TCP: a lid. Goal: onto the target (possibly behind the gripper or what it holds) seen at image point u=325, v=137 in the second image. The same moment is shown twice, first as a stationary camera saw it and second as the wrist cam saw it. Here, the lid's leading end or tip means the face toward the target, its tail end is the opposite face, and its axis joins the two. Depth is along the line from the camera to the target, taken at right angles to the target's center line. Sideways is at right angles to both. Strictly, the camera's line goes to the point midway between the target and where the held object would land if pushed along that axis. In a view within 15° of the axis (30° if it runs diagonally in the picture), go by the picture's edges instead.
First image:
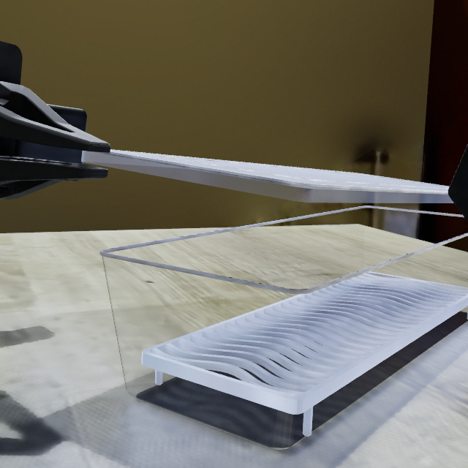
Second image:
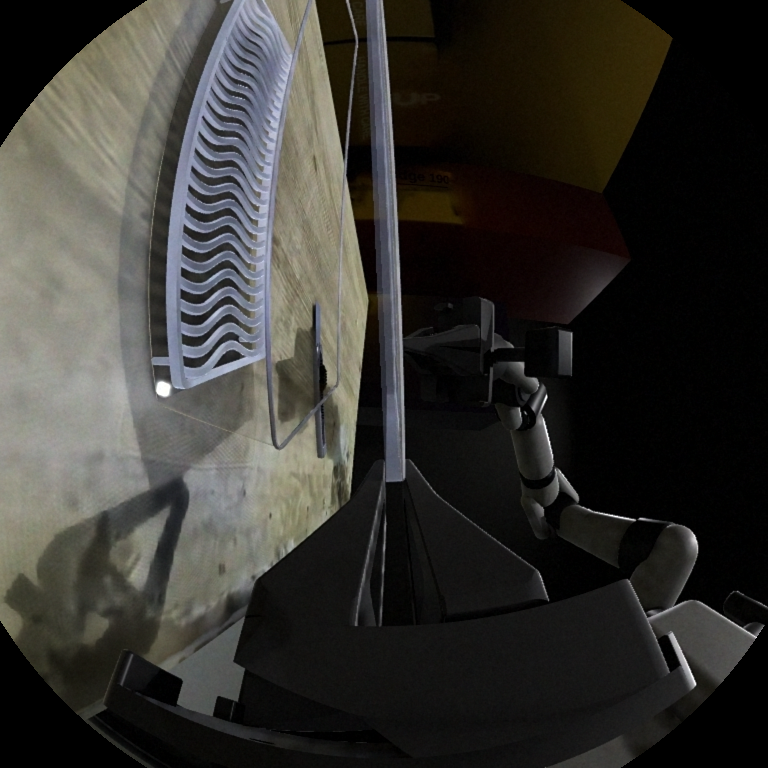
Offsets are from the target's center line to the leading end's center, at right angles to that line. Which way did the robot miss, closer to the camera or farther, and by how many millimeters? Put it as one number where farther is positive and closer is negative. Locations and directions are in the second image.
-4.2 mm
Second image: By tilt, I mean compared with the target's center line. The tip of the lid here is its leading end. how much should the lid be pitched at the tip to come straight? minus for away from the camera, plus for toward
-5.6°
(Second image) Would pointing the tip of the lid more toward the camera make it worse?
Yes
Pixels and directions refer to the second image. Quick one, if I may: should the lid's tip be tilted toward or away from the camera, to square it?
Away
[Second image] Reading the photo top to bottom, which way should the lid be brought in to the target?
Toward the bottom
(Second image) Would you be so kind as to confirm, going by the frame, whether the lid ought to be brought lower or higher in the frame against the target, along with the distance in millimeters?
Lower, 1.3 mm
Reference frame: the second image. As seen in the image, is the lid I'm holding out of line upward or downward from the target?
upward
